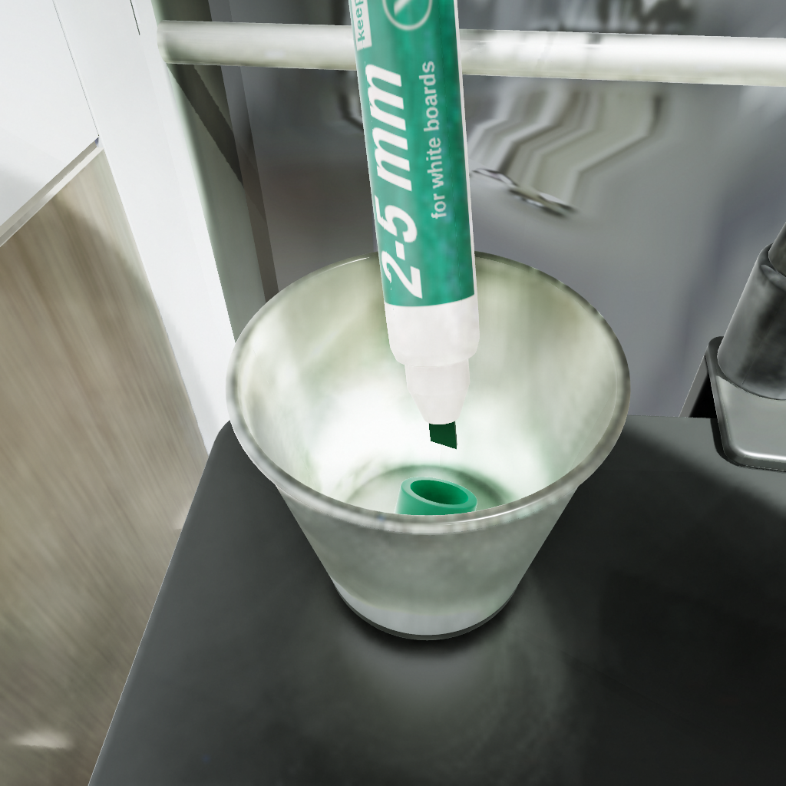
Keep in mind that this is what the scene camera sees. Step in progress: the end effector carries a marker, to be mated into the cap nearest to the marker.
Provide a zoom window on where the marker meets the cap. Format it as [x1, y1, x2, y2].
[280, 310, 590, 620]
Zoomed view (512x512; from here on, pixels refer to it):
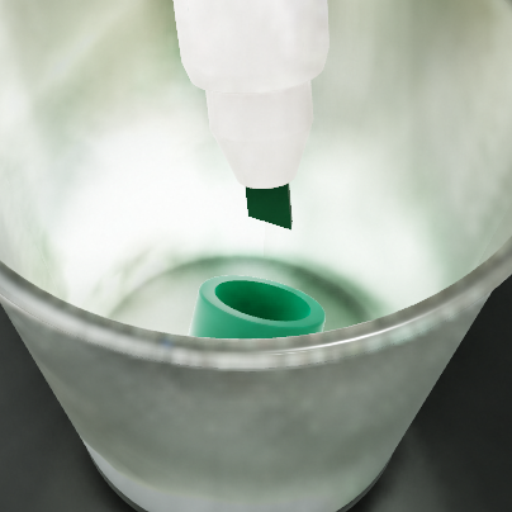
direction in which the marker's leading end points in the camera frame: [0.11, 0.93, 0.36]
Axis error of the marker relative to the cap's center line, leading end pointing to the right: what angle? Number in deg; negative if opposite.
15.8
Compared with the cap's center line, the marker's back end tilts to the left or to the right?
left
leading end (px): (276, 226)
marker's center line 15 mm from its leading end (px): (265, 109)
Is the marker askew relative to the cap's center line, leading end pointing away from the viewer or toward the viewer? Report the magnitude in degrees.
10.7° away
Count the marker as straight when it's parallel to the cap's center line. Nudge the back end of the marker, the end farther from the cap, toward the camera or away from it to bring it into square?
Away from it
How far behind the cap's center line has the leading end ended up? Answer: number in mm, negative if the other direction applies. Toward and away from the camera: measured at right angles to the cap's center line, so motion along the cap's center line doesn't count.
-4.8
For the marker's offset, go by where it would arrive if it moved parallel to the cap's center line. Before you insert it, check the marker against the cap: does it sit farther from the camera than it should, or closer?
Closer
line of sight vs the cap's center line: 69.3°
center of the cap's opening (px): (262, 300)
